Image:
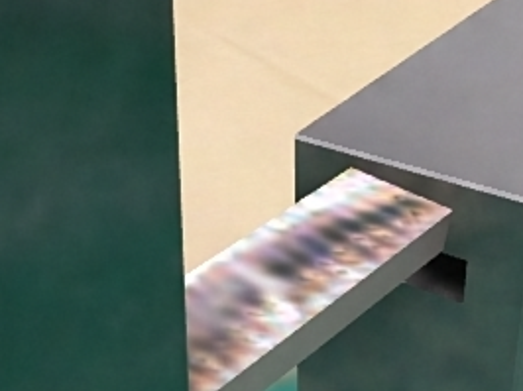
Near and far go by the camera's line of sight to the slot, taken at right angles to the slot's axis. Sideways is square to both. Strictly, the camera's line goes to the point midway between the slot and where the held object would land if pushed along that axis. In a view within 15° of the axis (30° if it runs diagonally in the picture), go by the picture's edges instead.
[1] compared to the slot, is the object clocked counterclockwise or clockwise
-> clockwise
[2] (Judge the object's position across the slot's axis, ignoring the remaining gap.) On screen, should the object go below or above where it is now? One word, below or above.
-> below
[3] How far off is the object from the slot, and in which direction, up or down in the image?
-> 5.1 mm up
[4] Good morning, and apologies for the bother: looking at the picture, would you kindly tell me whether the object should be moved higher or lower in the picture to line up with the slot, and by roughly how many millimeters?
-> Lower, by 5.1 mm
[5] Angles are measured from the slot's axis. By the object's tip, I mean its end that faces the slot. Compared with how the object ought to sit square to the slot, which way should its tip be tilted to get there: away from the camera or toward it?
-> Toward it
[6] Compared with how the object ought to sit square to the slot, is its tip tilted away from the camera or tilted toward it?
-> Away from the camera
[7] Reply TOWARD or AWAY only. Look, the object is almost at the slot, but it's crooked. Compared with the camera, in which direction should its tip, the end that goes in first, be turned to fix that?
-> TOWARD
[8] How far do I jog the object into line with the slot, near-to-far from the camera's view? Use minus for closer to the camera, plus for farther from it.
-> +5.6 mm
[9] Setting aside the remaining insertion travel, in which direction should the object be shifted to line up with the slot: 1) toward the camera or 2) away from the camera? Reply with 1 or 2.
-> 2
